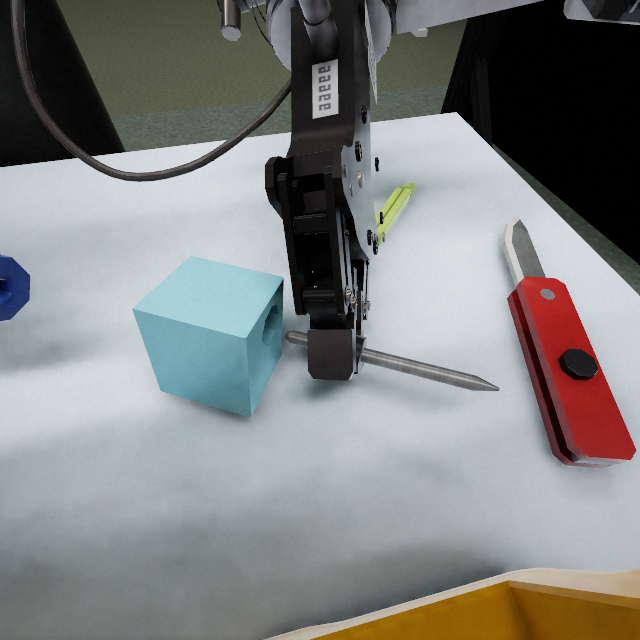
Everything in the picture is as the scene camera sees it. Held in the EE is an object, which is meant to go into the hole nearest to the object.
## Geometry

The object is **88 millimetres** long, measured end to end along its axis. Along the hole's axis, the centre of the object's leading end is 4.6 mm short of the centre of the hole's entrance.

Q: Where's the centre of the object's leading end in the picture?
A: (286, 335)

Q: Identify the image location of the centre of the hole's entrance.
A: (270, 326)

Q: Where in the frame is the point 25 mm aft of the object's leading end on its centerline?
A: (339, 348)

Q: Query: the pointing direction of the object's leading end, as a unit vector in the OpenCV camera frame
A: [-0.94, -0.22, 0.27]

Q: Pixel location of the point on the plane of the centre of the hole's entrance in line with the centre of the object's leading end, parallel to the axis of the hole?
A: (276, 332)

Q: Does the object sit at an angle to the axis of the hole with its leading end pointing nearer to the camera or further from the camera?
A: further

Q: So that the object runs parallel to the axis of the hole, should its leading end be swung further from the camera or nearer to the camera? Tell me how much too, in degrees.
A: 8 deg nearer

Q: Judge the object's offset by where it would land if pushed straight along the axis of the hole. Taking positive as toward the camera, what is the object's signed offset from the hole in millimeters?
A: -12.0 mm

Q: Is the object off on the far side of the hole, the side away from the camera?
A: Yes
